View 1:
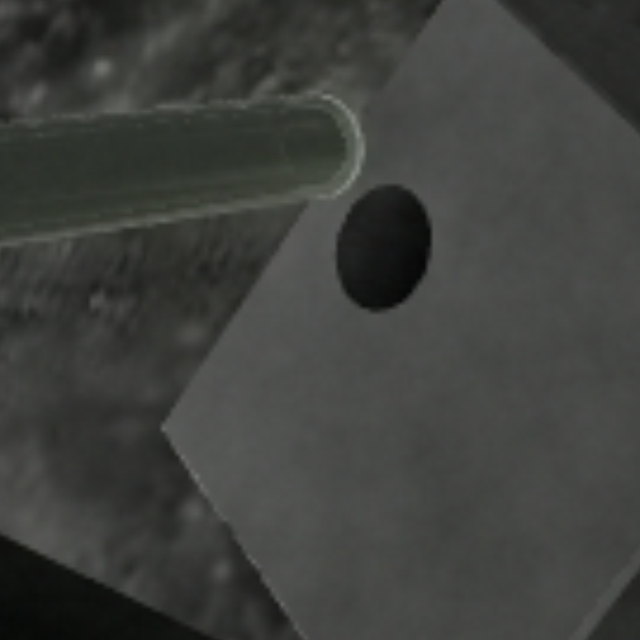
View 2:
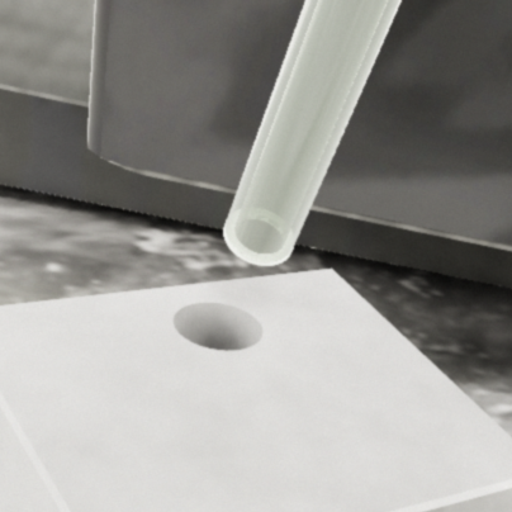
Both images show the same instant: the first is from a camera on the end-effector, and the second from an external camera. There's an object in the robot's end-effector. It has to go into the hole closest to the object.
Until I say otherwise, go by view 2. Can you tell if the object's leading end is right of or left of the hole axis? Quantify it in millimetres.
Right, 3 mm
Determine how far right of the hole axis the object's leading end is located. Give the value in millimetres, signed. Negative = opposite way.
+3
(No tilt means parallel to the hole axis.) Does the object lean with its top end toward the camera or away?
toward
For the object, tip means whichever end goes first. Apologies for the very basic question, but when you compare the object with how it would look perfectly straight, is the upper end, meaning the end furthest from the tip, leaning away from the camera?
No
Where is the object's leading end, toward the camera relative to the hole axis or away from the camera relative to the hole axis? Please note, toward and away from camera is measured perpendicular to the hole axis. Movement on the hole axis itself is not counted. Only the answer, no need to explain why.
Away
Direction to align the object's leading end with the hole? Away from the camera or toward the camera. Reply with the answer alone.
Toward
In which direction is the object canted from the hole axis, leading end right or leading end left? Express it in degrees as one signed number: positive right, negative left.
-7.7
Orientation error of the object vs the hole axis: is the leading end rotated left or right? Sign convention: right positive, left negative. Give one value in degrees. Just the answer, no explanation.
-7.7
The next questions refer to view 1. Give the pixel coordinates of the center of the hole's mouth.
[382, 247]
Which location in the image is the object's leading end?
[317, 146]
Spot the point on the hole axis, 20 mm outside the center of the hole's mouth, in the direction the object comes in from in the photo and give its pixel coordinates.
[229, 207]
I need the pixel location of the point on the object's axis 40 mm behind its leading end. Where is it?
[59, 177]
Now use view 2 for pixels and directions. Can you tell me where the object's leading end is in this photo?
[258, 238]
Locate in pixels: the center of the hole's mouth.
[218, 325]
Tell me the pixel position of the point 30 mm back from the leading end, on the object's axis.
[325, 68]
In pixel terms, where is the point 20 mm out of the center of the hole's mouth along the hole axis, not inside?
[241, 191]
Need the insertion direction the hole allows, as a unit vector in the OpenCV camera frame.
[-0.21, 0.83, 0.52]
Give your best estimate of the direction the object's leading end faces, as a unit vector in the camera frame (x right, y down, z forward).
[-0.33, 0.57, 0.75]
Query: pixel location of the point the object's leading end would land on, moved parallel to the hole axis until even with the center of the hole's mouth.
[246, 305]
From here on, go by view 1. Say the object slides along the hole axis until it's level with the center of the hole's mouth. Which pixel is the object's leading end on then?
[396, 168]
